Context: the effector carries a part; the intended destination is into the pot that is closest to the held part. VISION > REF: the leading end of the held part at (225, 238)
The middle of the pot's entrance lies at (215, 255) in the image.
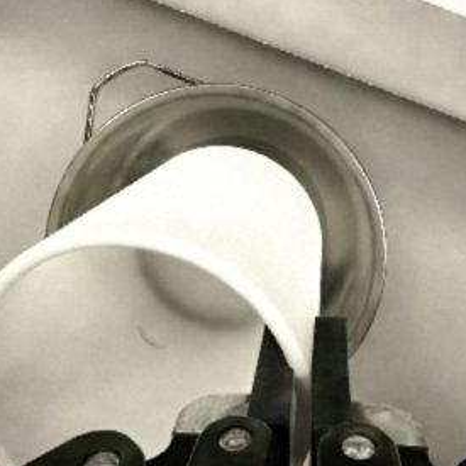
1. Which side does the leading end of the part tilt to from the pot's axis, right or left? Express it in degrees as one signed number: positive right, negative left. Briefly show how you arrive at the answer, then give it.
Leading end at (225, 238)
50 mm back along its center line: (181, 315)
If it were straight, that would be at (203, 270)
The difference has a component of 22.5 px left
At about 4.0 px/mm, that's 22.5 / 4.0 = 5.6 mm
Its rear end leans asin(5.6 / 50) = 6° that way, so its leading end points right
Final answer: 6

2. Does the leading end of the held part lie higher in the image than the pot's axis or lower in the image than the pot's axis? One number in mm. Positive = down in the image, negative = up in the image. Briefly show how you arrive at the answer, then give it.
Leading end at (225, 238), pot at (215, 255)
Gap along the axis ≈ 8.8 mm
Pushed straight in, it lands at (228, 234)
Its miss has a component of 20.2 px up in the image
Scale that way ≈ 2.84 px/mm
Offset = 20.2 / 2.84 = 7.1 mm
Final answer: -7.1

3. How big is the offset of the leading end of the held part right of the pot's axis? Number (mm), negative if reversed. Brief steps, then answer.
Leading end at (225, 238), pot at (215, 255)
Gap along the axis ≈ 8.8 mm
Pushed straight in, it lands at (228, 234)
Its miss has a component of 13.3 px right
Scale that way ≈ 2.85 px/mm
Offset = 13.3 / 2.85 = 4.7 mm
Final answer: 4.7

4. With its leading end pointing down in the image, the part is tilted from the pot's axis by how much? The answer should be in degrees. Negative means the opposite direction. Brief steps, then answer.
Leading end at (225, 238)
50 mm back along its center line: (181, 315)
If it were straight, that would be at (203, 270)
The difference has a component of 46.3 px down in the image
At about 3.99 px/mm, that's 46.3 / 3.99 = 11.6 mm
Its rear end leans asin(11.6 / 50) = 13° that way, so its leading end points up in the image
Final answer: -13
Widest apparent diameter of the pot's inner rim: 322 px
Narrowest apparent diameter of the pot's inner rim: 317 px
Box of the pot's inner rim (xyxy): [55, 95, 375, 414]
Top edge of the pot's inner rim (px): (215, 93)
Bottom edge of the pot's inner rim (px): (215, 415)
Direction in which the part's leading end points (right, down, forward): [0.11, -0.25, 0.96]
